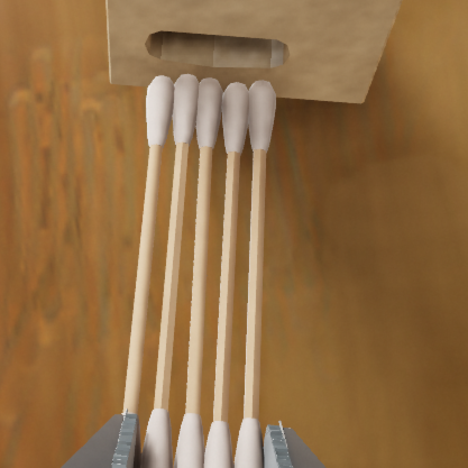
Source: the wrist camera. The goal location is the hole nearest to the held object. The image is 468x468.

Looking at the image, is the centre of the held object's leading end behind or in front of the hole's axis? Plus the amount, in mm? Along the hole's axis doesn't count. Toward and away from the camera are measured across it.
in front, 2.3 mm
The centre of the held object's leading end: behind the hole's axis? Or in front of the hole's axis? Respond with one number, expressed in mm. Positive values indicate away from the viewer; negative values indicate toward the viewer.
-2.3
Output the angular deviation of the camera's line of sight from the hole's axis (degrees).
53.4°
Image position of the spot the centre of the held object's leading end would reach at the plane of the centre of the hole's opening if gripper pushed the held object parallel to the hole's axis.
(216, 43)
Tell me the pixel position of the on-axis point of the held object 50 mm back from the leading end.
(194, 373)
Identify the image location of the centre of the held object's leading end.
(213, 78)
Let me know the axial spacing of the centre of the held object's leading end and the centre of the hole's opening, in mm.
7.2 mm
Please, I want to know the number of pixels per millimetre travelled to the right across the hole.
5.8
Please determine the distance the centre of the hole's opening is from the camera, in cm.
16.1 cm
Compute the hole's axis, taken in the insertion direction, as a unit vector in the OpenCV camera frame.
[0.08, -0.86, 0.51]
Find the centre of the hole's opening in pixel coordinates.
(216, 51)
